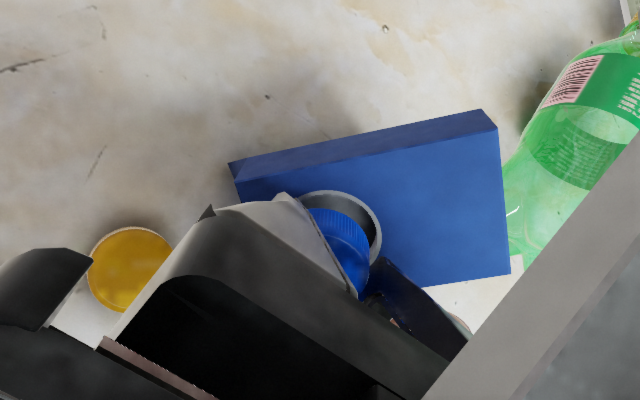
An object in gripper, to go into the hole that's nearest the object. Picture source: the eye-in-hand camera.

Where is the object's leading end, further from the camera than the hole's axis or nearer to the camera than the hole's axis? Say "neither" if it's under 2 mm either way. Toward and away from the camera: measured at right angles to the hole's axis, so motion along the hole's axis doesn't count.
neither

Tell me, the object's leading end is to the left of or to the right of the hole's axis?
Left
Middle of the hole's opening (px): (328, 238)
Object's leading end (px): (319, 251)
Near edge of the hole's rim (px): (333, 194)
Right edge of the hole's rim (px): (376, 244)
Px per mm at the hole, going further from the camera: 2.8
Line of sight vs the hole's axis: 30.6°
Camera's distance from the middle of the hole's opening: 14.9 cm
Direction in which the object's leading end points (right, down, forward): [0.05, -0.46, 0.89]
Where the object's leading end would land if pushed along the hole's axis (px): (321, 239)
